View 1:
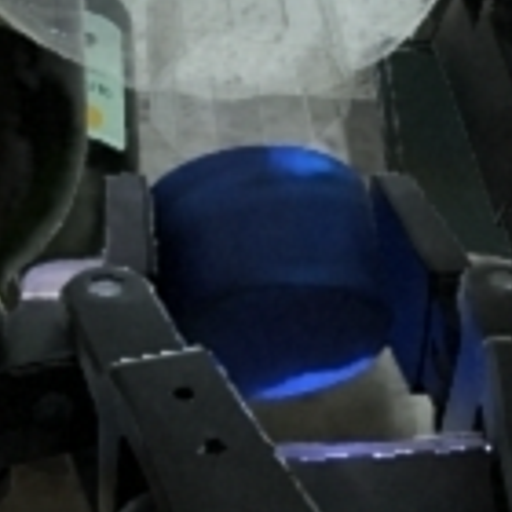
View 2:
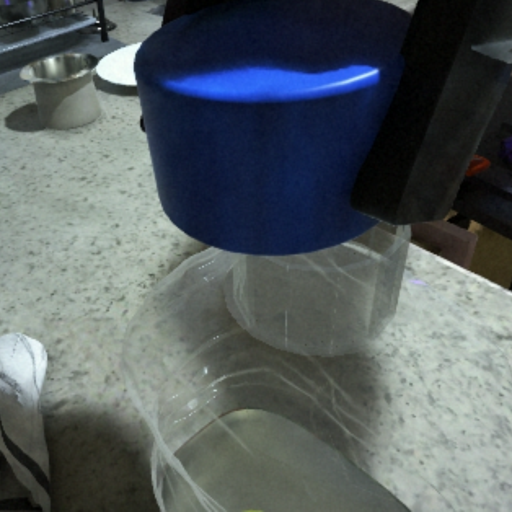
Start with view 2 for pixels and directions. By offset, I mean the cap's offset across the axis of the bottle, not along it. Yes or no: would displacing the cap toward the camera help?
No
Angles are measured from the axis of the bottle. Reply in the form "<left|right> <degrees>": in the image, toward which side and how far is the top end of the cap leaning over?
left 1.8
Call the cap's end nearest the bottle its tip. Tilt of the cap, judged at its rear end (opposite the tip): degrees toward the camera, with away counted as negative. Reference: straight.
1.9°
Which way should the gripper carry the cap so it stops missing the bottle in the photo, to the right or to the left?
It should carry it to the right.
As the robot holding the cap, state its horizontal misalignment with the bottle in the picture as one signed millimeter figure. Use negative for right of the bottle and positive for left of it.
+8 mm
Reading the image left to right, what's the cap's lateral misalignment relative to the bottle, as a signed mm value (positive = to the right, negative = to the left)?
-8 mm
